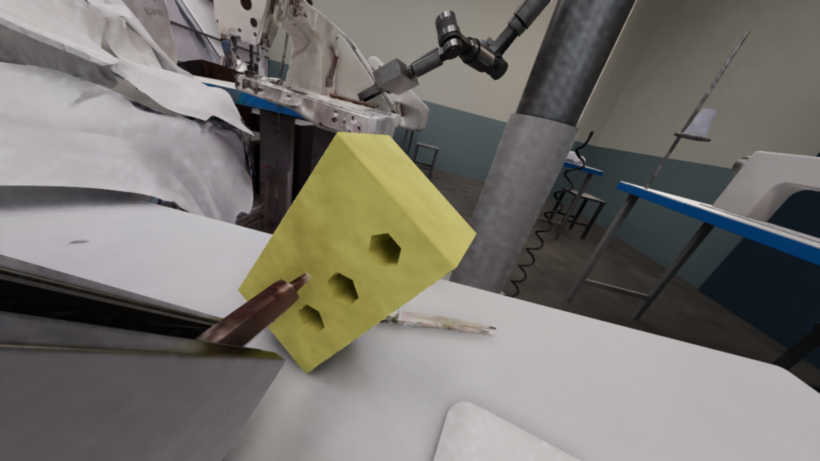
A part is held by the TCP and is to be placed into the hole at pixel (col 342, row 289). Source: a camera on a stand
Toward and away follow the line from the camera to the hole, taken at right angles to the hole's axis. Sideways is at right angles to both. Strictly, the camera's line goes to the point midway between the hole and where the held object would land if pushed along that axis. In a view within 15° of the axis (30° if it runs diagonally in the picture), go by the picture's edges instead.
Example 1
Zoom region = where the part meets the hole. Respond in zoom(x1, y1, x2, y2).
zoom(210, 190, 400, 380)
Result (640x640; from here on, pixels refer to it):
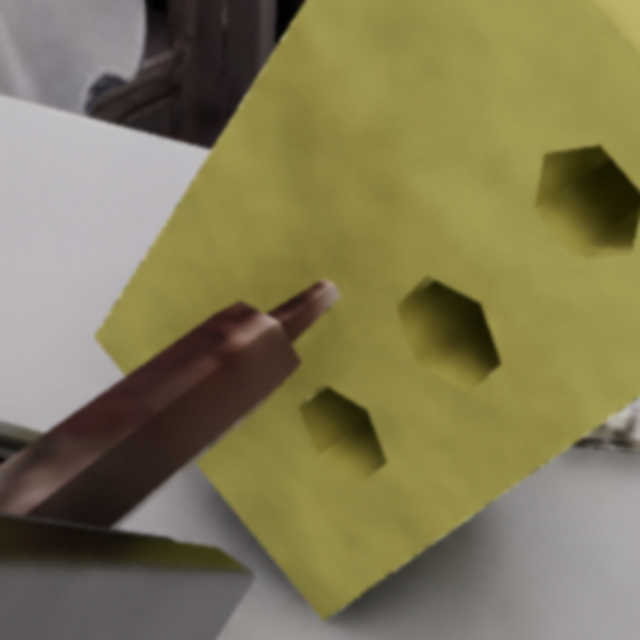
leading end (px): (330, 290)
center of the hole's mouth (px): (447, 335)
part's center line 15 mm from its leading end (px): (173, 411)
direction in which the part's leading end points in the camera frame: [0.43, -0.43, 0.79]
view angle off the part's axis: 60°
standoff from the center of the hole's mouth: 4.4 mm
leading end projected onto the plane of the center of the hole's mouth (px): (366, 268)
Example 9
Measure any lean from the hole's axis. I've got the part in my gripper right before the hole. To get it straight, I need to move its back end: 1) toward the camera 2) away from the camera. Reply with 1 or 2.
1
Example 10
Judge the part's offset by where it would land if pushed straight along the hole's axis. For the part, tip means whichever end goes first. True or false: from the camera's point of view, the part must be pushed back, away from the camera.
False
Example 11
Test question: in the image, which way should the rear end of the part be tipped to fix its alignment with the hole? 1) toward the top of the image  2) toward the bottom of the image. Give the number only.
1
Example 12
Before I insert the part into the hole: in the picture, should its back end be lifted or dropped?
Lifted
